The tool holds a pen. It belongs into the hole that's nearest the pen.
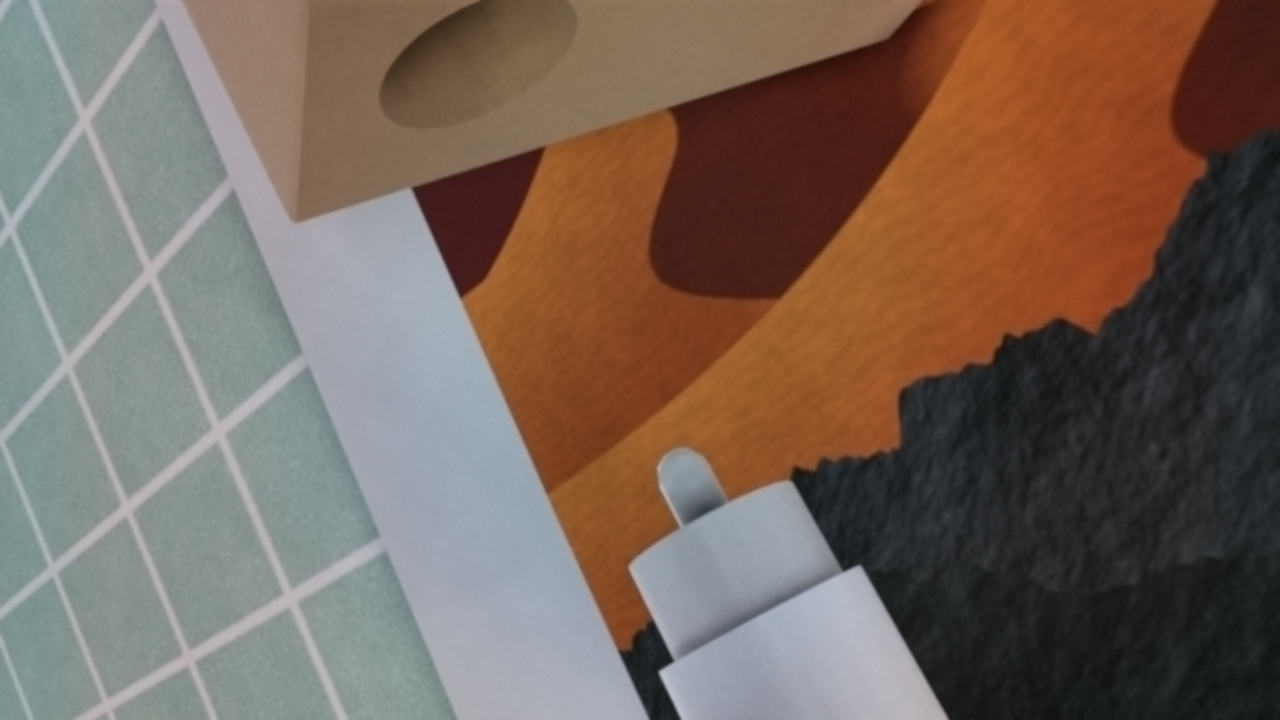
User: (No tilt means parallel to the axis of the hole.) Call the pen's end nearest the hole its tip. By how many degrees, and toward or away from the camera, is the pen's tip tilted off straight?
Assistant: 9.1 degrees, away from the camera.
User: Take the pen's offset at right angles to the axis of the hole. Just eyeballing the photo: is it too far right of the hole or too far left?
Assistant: It's too far left.
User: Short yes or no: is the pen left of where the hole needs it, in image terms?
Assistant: Yes
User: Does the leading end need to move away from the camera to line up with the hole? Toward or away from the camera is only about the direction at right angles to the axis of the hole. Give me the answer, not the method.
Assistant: No
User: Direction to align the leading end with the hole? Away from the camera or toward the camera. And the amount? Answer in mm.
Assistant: 2 mm toward
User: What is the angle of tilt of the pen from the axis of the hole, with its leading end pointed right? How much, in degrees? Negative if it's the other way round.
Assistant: 0.4
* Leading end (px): (671, 451)
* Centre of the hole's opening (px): (481, 64)
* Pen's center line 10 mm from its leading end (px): (737, 576)
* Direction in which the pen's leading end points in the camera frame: [-0.45, -0.84, 0.30]
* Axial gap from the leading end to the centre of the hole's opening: 32 mm
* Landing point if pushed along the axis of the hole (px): (473, 81)
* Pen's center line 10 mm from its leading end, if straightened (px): (738, 575)
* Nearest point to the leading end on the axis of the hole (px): (685, 442)
